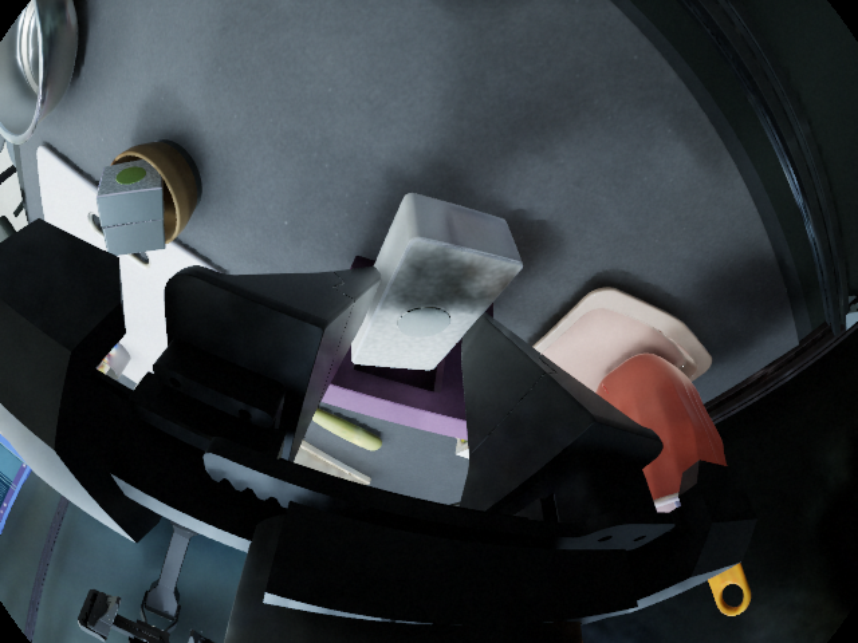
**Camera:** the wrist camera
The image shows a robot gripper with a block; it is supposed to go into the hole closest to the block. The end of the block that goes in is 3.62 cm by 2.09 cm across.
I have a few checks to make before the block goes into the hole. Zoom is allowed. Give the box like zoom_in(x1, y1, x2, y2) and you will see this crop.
zoom_in(110, 80, 480, 450)
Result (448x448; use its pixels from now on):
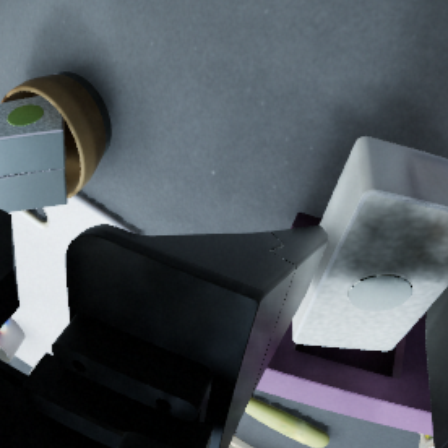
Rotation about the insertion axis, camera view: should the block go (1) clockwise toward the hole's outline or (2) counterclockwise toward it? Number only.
1
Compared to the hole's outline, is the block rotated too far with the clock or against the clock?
against
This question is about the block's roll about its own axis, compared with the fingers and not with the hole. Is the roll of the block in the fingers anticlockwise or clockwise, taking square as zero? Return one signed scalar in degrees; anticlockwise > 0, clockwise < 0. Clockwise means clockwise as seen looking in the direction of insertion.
17
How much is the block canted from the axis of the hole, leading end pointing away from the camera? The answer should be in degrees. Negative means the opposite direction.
4
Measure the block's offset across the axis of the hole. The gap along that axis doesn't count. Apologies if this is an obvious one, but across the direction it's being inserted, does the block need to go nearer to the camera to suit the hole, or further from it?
further
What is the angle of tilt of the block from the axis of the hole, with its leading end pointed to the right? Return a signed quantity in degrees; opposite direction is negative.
-7
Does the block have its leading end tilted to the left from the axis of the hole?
yes
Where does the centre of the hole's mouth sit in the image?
(353,337)
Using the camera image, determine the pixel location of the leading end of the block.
(340,322)
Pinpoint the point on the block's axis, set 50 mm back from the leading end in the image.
(397,231)
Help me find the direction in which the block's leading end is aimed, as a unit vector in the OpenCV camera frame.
[-0.39, 0.55, 0.74]
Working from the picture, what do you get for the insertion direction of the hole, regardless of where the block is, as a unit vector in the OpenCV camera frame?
[-0.28, 0.64, 0.72]
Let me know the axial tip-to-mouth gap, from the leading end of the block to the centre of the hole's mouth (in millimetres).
12.1 mm
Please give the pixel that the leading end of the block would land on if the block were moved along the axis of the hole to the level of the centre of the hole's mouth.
(334,341)
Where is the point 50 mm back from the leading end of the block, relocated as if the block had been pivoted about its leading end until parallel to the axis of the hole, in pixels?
(378,215)
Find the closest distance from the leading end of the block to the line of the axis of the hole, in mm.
7.9 mm
